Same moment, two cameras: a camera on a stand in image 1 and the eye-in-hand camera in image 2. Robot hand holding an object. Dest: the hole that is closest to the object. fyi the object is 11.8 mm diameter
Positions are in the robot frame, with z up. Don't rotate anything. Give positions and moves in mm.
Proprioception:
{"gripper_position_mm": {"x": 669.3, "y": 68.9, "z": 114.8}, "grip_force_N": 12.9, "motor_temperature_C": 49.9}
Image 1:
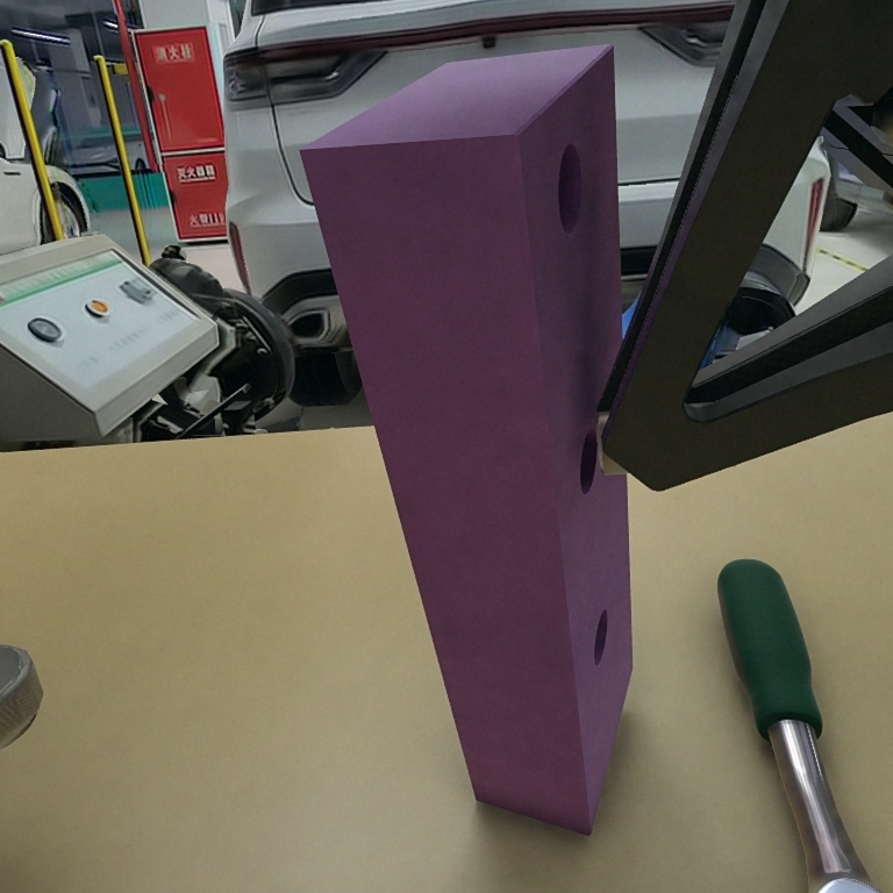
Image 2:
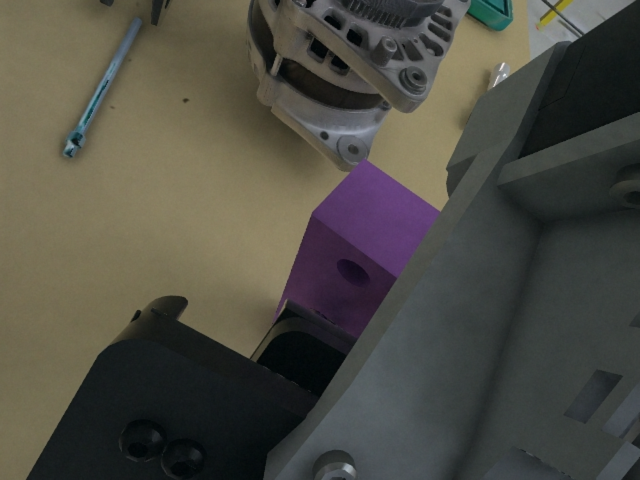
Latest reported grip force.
12.9 N
